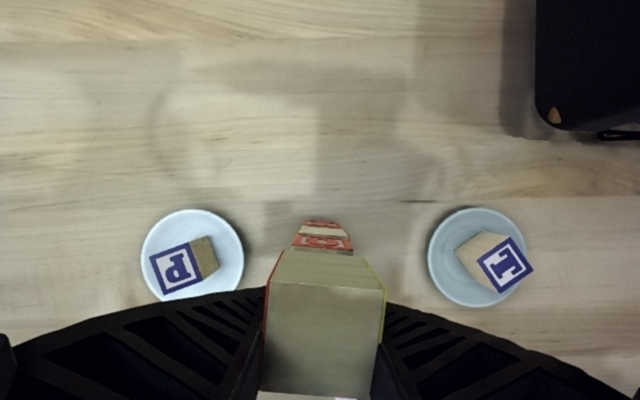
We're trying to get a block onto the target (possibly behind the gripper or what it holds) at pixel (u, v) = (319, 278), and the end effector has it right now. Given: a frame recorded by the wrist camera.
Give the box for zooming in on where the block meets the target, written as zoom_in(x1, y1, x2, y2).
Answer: zoom_in(210, 180, 410, 380)
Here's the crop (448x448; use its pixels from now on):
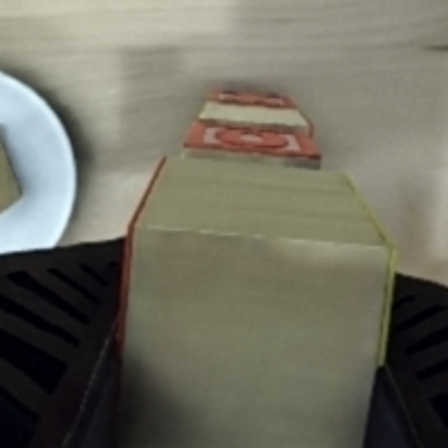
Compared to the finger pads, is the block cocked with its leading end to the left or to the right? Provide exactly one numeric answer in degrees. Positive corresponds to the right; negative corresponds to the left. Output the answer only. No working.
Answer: 0
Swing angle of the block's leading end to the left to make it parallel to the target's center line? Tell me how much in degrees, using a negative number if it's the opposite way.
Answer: 0
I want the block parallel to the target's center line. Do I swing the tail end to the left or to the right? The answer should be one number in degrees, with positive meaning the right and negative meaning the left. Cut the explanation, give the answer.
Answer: 0
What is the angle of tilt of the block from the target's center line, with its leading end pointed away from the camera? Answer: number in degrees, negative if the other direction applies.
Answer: -3
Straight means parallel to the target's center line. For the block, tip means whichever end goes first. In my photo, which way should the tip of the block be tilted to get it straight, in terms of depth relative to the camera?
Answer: Away from the camera
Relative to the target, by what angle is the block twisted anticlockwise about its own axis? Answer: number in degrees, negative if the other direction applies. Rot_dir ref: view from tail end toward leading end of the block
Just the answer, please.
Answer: 0
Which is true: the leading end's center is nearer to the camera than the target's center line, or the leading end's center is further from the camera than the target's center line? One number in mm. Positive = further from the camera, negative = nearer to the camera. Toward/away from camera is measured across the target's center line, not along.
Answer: -3.2
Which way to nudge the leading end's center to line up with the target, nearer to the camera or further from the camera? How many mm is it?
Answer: Further, 3.2 mm
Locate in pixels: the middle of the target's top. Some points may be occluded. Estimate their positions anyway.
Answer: [246, 221]
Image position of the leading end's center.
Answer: [245, 249]
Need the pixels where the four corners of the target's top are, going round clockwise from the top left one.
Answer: [182, 142], [323, 155], [308, 300], [169, 287]
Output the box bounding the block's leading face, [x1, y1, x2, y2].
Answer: [147, 155, 345, 340]
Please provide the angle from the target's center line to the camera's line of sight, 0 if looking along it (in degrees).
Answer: 19 degrees
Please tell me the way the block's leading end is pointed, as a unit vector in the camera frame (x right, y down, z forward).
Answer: [-0.02, -0.06, 1.00]
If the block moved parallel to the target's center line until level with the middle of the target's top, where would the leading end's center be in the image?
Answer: [244, 206]
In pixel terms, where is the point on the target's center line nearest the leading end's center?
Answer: [247, 267]
